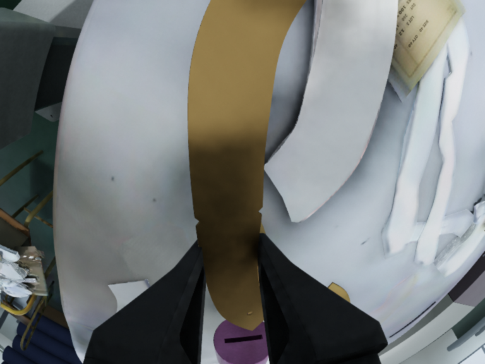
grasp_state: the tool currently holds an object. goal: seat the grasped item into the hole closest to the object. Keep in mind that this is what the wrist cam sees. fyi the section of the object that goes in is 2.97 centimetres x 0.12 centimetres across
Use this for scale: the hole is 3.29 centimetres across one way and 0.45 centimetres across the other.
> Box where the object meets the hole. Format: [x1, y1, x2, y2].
[210, 254, 320, 364]
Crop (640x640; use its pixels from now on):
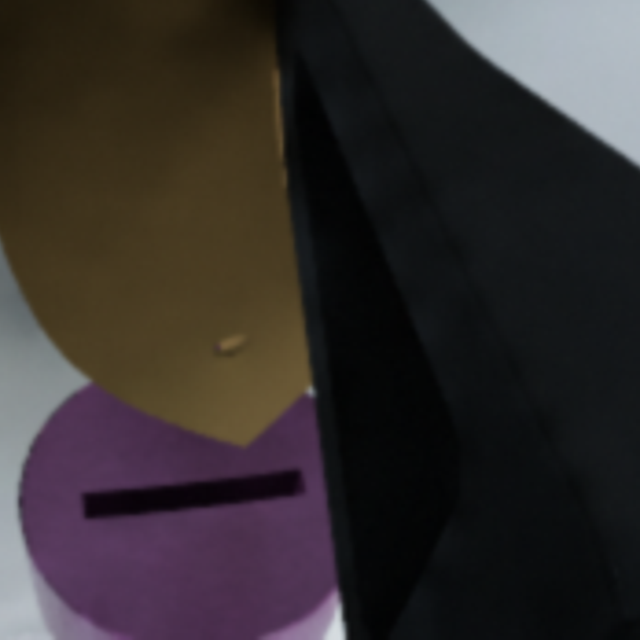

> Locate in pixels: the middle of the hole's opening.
(194, 495)

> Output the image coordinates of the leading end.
(243, 444)

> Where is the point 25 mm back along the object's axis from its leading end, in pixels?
(252, 358)

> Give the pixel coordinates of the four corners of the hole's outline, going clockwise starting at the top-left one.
(81, 493), (301, 468), (306, 494), (84, 519)

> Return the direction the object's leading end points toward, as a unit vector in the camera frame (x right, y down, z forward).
[-0.01, 0.89, 0.46]

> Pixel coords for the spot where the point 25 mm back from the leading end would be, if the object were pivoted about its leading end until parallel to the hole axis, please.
(255, 360)

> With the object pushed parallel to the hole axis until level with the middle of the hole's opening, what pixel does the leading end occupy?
(234, 503)

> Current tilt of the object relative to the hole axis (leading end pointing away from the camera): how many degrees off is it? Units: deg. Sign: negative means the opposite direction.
-0.9

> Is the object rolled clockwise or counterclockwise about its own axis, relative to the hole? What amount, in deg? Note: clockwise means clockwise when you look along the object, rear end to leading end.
11.2° counterclockwise

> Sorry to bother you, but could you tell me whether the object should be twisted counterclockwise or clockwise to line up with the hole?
Clockwise

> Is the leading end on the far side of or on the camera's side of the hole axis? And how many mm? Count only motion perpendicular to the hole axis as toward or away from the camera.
1 mm to the camera's side

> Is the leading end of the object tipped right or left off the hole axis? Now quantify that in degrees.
0.9° right

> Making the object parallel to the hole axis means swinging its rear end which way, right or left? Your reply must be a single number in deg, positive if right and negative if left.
+0.9

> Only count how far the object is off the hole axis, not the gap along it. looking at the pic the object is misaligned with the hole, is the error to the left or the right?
to the right

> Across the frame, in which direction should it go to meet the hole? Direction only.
left
